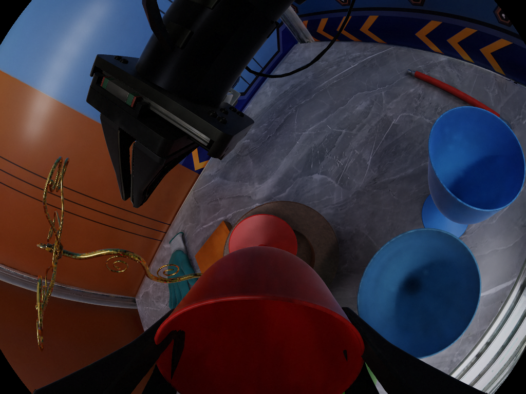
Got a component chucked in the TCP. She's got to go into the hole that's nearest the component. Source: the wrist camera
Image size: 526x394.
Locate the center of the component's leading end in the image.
(263, 247)

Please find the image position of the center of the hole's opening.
(282, 260)

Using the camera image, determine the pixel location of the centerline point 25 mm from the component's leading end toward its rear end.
(262, 255)

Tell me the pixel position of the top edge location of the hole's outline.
(283, 228)

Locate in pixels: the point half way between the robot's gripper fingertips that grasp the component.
(259, 321)

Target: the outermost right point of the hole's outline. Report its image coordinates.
(315, 259)

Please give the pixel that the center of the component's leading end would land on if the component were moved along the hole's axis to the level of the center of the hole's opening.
(263, 244)

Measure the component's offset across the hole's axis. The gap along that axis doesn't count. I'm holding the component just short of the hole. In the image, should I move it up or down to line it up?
down

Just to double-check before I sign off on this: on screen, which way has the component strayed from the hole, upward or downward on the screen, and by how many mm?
Upward, 20 mm

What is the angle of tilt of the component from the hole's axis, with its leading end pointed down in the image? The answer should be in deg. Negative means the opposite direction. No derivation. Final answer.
-6
